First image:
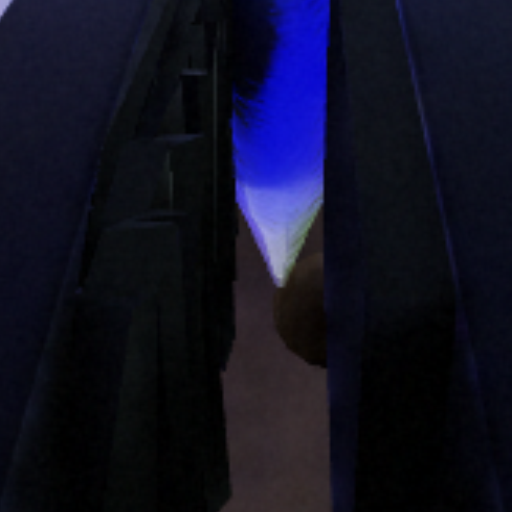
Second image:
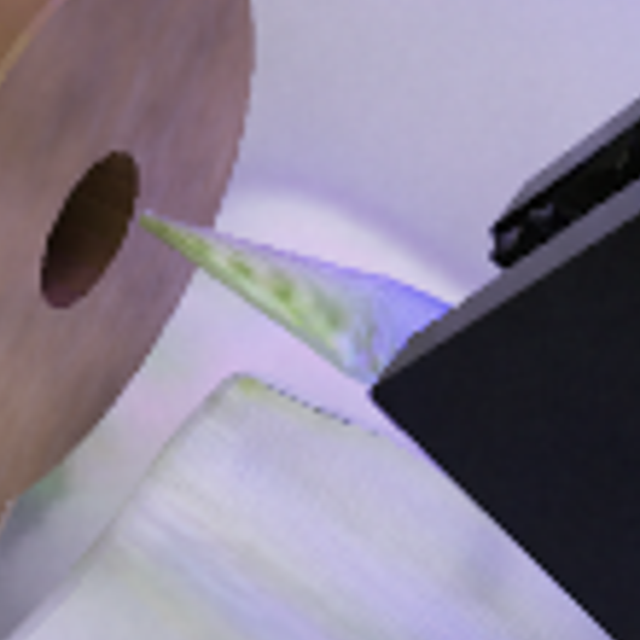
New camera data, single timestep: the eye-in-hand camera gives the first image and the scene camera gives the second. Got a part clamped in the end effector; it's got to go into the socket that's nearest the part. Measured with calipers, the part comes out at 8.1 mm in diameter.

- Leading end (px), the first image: [280, 282]
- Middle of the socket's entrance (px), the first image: [339, 308]
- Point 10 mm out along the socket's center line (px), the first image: [345, 266]
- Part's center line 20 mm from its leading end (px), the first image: [279, 181]
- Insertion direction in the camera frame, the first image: [-0.01, 0.64, 0.77]
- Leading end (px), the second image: [142, 218]
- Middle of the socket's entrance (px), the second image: [90, 230]
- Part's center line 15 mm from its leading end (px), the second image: [310, 298]
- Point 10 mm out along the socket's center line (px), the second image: [201, 285]
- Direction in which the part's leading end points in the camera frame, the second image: [-0.79, -0.38, 0.47]
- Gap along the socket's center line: 1.0 mm
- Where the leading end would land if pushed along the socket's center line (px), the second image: [131, 213]
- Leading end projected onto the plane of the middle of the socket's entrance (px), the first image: [280, 286]

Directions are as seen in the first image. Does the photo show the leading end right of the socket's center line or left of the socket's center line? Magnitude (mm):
6.0 mm left

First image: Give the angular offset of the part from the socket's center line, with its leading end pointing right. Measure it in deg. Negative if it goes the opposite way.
+1.0

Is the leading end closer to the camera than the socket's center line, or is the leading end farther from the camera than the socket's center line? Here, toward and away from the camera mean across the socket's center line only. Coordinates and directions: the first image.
Farther

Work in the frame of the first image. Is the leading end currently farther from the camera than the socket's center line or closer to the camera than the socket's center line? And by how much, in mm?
2.0 mm farther
